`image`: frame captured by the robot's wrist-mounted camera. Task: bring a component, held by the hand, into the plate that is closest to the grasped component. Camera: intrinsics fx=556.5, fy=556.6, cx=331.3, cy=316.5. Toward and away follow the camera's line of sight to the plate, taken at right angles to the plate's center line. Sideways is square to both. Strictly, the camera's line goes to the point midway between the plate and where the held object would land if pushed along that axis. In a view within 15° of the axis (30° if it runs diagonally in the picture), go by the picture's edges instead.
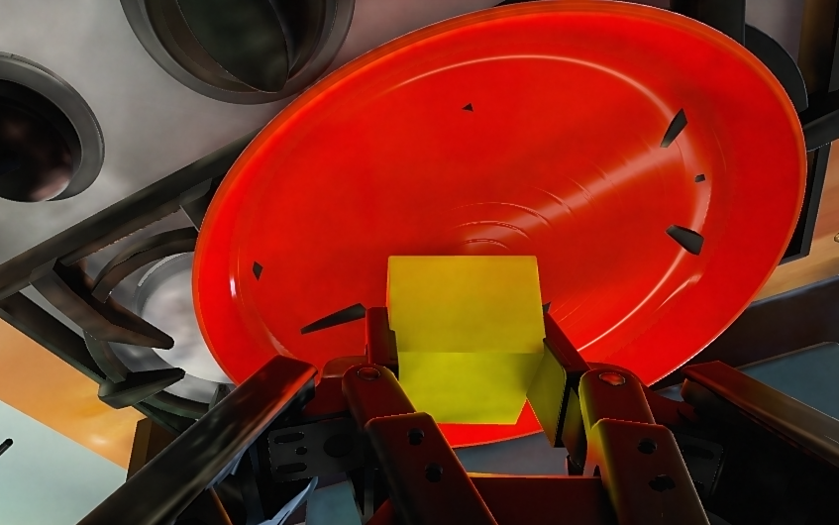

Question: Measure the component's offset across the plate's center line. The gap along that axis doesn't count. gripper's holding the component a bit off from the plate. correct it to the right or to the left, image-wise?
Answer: to the right
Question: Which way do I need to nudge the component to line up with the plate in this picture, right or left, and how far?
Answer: Right, 7.6 mm
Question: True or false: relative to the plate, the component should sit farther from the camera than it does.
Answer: True
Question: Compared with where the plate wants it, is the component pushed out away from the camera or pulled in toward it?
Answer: Pulled in
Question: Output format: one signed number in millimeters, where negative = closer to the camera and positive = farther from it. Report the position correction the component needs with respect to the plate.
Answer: 14.2
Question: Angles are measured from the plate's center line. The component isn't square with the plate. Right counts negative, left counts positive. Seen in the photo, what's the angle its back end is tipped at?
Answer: 6°
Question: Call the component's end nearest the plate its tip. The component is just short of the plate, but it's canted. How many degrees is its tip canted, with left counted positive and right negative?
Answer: -6°
